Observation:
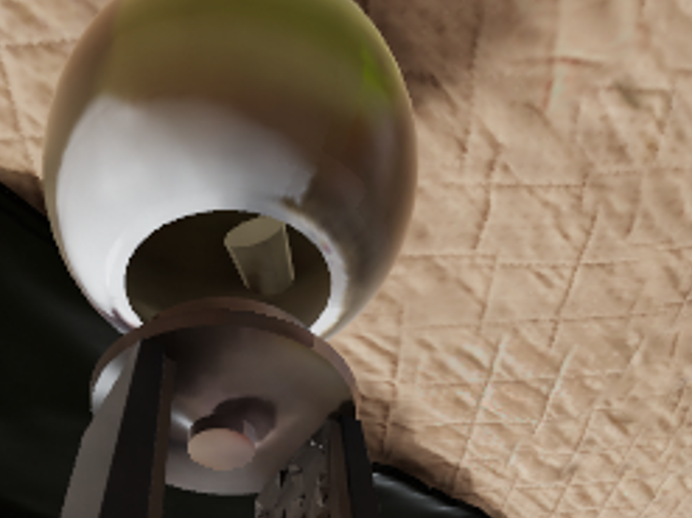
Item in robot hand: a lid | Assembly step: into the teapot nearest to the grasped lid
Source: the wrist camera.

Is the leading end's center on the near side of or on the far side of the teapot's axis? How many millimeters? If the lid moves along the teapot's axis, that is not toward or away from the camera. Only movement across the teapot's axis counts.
far side, 2.7 mm
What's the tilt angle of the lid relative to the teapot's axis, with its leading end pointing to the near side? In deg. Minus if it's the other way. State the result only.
-5
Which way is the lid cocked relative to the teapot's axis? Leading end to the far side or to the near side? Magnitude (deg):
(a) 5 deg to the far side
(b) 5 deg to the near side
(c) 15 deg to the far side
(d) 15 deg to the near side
a
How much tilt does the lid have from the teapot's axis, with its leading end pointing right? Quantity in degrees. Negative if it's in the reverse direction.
1
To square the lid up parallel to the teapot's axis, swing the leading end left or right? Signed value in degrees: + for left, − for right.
1
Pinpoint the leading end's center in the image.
(226, 371)
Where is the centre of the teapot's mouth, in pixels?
(227, 289)
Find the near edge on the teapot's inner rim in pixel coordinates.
(229, 209)
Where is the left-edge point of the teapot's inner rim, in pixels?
(123, 287)
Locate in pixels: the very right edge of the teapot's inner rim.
(331, 292)
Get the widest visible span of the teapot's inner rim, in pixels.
207 px
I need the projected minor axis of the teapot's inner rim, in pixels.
146 px
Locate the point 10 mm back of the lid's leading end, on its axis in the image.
(223, 414)
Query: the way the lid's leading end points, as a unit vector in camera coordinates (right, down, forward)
[0.07, -0.62, 0.78]
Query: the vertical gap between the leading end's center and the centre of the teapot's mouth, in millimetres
17.6 mm
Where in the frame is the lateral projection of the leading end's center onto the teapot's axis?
(225, 362)
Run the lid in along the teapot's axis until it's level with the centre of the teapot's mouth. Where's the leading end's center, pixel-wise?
(228, 299)
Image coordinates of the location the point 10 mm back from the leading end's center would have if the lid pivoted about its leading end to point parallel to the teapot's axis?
(225, 418)
